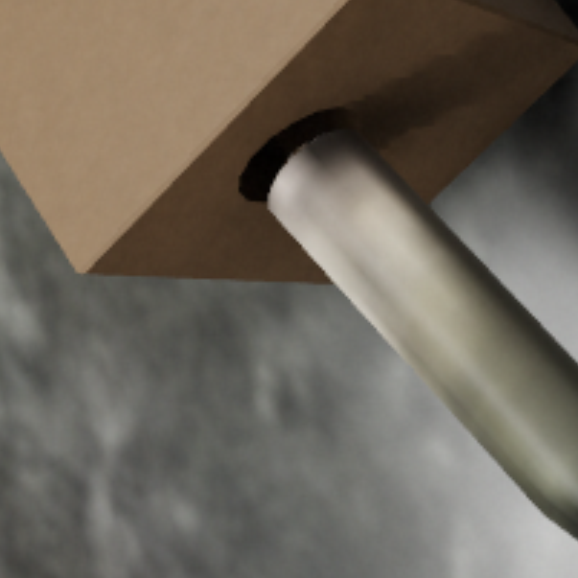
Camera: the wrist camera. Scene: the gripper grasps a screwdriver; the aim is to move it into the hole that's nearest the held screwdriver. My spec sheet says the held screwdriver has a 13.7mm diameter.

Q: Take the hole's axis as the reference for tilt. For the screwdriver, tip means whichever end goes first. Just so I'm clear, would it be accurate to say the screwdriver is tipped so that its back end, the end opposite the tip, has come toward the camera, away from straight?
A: Yes

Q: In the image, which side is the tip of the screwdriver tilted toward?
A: Left

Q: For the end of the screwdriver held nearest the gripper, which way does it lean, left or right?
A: right
